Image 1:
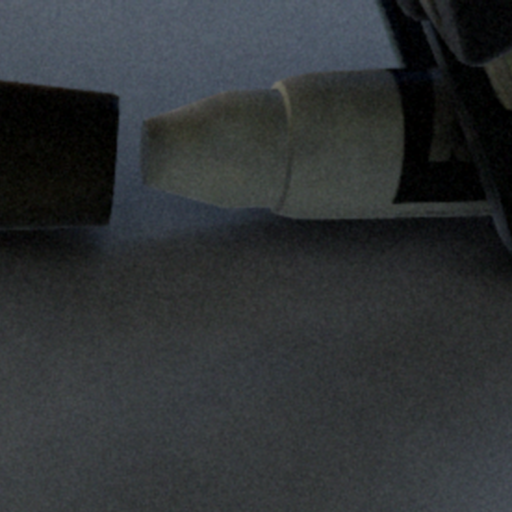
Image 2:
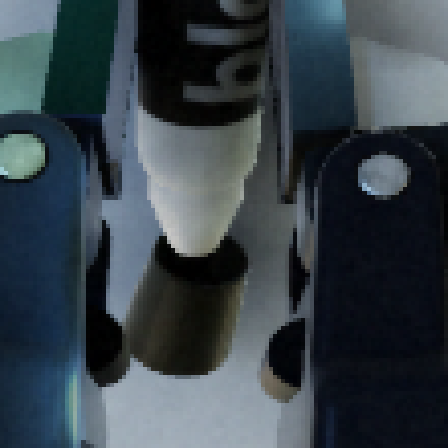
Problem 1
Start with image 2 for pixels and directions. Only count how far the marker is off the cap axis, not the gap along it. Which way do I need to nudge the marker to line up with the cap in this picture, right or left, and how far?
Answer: Right, 1.8 mm

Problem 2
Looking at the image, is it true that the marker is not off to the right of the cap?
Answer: Yes

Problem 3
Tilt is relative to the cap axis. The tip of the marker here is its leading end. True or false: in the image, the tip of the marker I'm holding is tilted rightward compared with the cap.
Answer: True

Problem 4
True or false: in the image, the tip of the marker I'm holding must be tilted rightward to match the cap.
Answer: False

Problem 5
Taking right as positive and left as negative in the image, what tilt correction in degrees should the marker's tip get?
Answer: -9°
